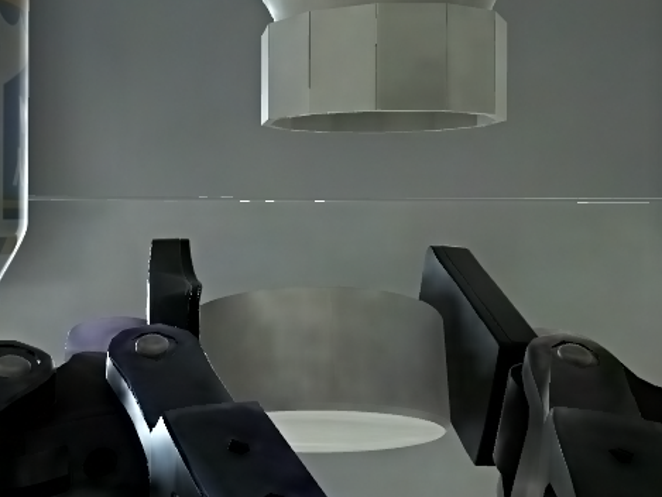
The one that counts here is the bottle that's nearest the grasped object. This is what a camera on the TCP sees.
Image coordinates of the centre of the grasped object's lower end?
[308, 324]
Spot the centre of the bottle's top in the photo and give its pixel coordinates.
[379, 123]
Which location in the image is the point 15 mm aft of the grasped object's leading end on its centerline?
[312, 412]
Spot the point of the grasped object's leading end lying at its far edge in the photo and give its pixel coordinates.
[315, 355]
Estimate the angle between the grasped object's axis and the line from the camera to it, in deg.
74°
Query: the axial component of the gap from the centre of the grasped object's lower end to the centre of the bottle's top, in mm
33.8 mm
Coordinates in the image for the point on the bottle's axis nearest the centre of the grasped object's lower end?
[377, 333]
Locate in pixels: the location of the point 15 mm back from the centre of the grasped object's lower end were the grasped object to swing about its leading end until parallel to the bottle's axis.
[308, 411]
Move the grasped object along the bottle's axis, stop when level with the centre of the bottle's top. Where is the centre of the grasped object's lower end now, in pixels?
[310, 128]
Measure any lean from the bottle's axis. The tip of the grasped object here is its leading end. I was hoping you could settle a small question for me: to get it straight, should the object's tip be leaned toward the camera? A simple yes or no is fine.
Yes
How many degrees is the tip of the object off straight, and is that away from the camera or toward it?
23°, away from the camera
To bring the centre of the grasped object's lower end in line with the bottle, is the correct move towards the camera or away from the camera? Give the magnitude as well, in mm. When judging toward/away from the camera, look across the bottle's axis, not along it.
Can't tell exactly from this view: somewhere between 12.0 mm towards and 1.0 mm towards. I'd look again from closer, or from another side.
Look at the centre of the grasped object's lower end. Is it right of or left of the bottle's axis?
left
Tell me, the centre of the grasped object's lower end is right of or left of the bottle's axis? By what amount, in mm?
left, 11.2 mm
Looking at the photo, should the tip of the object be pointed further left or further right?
It should be pointed further right.
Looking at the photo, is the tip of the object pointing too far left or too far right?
It's pointing too far left.
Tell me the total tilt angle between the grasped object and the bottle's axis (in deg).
23°
